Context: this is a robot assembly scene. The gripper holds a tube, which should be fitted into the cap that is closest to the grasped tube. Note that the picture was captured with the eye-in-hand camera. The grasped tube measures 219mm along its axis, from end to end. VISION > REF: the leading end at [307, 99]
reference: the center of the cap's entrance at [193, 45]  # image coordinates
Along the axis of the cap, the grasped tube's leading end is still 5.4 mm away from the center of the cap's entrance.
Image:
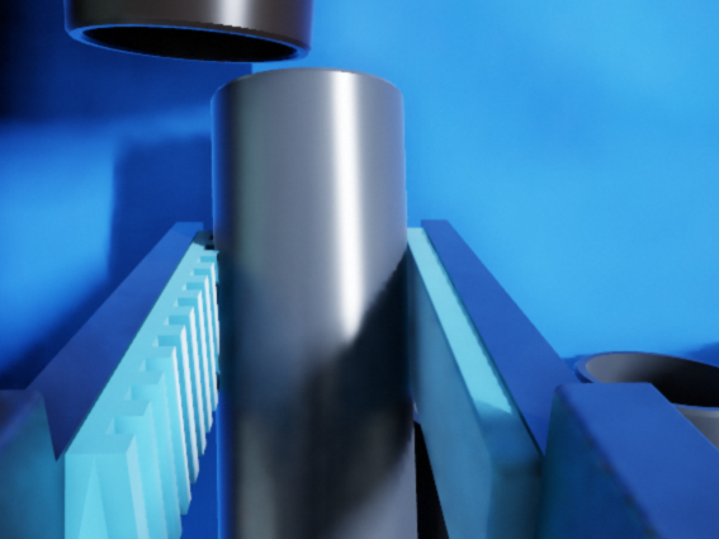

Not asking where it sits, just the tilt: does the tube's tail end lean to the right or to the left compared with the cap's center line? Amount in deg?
3° right
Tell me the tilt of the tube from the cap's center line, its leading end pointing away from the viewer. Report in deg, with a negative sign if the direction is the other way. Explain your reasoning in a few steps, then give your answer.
Leading end at [307, 99]
50 mm back along its center line: [316, 485]
If it were straight, that would be at [290, 454]
The difference has a component of 40.4 px toward the viewer
At about 3.77 px/mm, that's 40.4 / 3.77 = 10.7 mm
Its tail end leans asin(10.7 / 50) = 12° that way, so its leading end points away from the viewer
=> 12
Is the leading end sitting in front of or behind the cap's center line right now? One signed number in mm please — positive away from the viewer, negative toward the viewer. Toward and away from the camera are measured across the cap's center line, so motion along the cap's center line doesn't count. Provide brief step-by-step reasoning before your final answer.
Leading end at [307, 99], cap at [193, 45]
Gap along the axis ≈ 5.4 mm
Pushed straight in, it lands at [309, 56]
Its miss has a component of 2.9 px away from the viewer
Scale that way ≈ 1.24 px/mm
Offset = 2.9 / 1.24 = 2.3 mm
=> 2.3
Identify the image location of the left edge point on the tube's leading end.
[210, 97]
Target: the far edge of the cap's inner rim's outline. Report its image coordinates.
[201, 60]
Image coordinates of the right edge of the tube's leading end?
[400, 100]
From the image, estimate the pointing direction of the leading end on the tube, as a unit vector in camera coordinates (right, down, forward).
[-0.03, -1.00, 0.05]
